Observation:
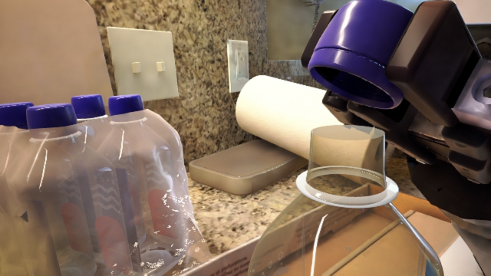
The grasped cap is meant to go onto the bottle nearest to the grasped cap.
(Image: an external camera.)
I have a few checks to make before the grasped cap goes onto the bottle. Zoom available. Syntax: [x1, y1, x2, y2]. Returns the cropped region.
[230, 0, 430, 200]
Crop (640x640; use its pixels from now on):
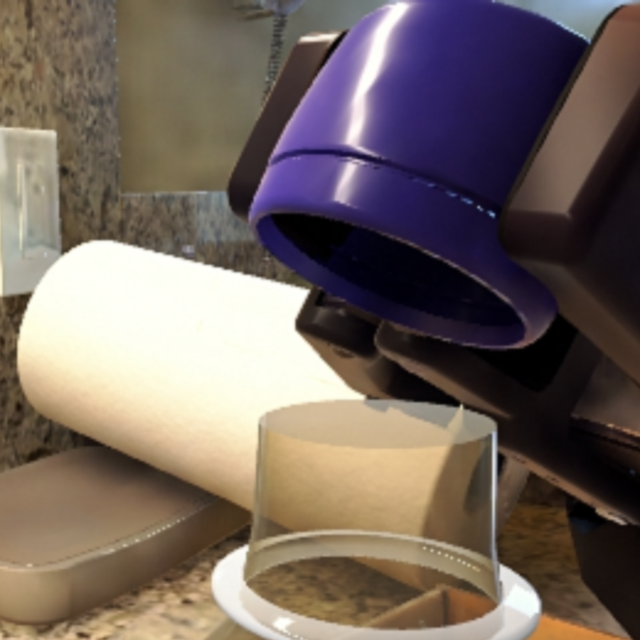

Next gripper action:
Swing the grasped cap's tail end 24° to the left and 21° nearer to the camera, pivoting on its leading end. Move the grasped cap 2.7 mm further from the camera. Then push it straight on.

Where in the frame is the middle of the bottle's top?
(372, 420)

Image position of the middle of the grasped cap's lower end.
(383, 282)

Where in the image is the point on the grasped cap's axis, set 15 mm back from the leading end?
(457, 142)

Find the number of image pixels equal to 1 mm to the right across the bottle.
10.3

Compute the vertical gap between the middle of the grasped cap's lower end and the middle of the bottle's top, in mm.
14.4

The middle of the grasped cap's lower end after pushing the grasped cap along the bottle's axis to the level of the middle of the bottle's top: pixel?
(377, 426)

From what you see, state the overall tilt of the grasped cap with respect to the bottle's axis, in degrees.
32
